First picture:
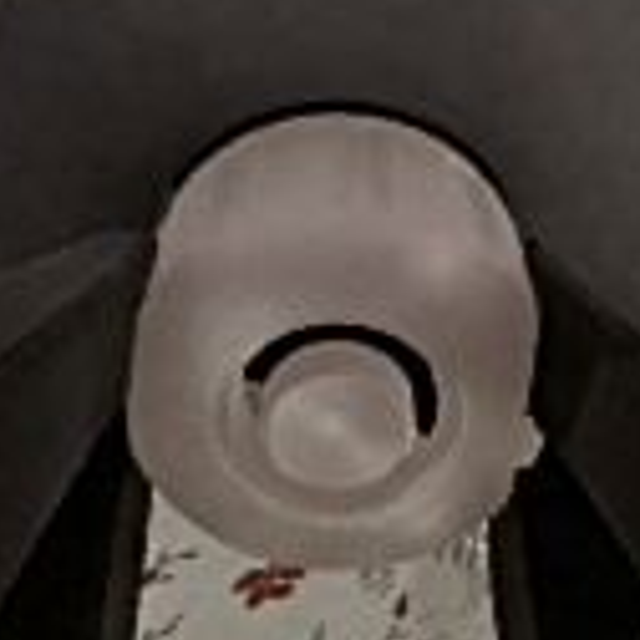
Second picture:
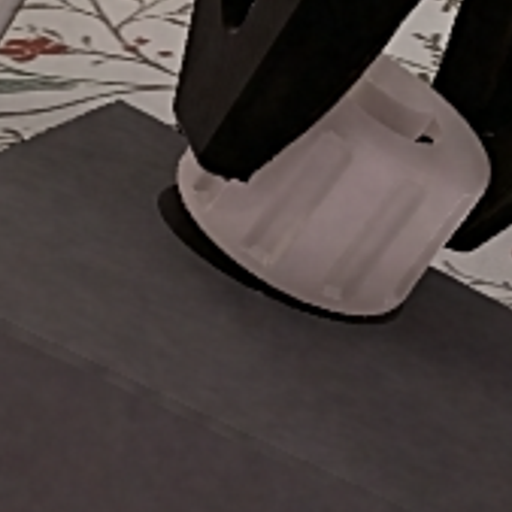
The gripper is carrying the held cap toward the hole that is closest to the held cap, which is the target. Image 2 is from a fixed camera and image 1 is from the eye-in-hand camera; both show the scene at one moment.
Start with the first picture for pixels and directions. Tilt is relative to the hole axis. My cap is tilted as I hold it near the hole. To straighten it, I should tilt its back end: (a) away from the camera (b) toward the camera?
a

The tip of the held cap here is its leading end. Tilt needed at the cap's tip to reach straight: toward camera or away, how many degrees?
Toward, 10°
